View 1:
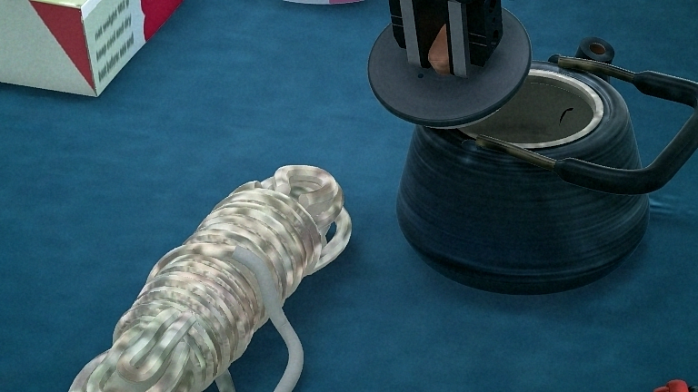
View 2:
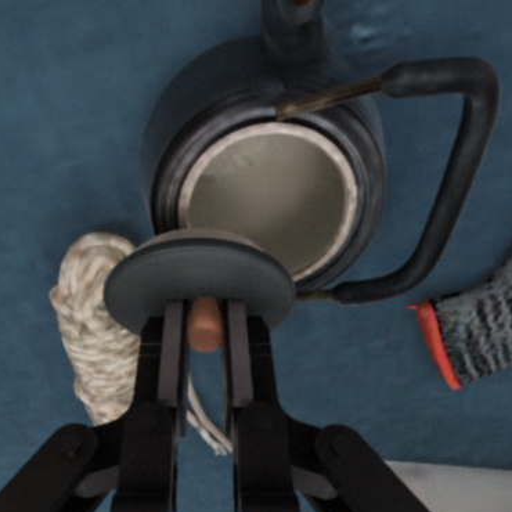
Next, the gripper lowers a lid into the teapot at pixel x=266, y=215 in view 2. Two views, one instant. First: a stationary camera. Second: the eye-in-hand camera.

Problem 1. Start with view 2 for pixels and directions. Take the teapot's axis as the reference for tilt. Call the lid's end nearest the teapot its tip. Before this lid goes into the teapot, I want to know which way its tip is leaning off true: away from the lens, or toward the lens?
Toward the lens
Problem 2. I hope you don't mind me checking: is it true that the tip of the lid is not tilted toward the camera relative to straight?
No
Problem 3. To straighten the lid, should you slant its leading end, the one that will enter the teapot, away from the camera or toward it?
away
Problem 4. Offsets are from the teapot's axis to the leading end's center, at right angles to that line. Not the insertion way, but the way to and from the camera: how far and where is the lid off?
11.7 mm too far from the camera
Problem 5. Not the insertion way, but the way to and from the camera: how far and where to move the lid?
11.7 mm closer to the camera
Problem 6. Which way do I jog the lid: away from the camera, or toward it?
toward
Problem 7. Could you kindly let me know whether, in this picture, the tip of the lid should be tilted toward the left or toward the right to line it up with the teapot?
The tip should be tilted toward the left.
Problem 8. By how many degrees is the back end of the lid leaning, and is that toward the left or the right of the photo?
3°, toward the left.
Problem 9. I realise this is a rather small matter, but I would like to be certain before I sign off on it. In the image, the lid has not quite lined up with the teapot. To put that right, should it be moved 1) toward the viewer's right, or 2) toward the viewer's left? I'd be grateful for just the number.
1
